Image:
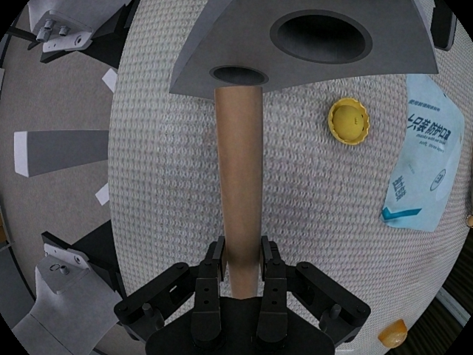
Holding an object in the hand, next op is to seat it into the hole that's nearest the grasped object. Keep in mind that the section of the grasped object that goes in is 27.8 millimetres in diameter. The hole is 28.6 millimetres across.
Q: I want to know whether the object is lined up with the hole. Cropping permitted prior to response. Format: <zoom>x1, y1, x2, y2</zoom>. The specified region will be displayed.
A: <zoom>100, 20, 330, 250</zoom>
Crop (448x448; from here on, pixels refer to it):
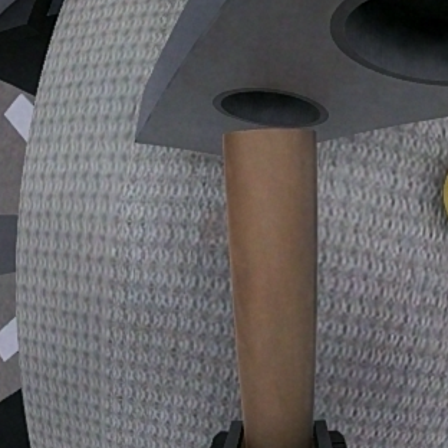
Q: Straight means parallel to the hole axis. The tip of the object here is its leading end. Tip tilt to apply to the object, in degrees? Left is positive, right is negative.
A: -9°
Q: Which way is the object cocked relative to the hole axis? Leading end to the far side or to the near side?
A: Near side
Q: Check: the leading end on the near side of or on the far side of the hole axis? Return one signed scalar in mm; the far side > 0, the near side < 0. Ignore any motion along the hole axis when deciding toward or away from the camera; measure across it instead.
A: 5
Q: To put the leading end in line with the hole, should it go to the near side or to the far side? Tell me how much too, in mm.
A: Near side, 5 mm
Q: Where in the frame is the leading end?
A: (269, 132)
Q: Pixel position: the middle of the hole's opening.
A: (270, 110)
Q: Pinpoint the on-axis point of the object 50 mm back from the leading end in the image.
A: (275, 289)
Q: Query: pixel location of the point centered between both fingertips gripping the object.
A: (278, 445)
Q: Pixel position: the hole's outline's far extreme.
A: (268, 124)
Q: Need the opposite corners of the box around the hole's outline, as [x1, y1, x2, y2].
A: [220, 91, 320, 125]
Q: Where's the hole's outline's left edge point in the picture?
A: (220, 105)
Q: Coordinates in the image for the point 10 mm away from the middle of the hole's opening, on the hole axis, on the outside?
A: (266, 142)
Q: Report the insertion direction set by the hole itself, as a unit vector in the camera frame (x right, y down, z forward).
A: [0.12, -0.97, -0.20]
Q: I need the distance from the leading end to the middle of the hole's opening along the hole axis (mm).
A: 5 mm
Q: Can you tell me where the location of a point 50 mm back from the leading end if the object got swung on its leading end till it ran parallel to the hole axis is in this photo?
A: (248, 297)
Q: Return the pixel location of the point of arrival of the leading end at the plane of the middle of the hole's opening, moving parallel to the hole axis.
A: (271, 115)
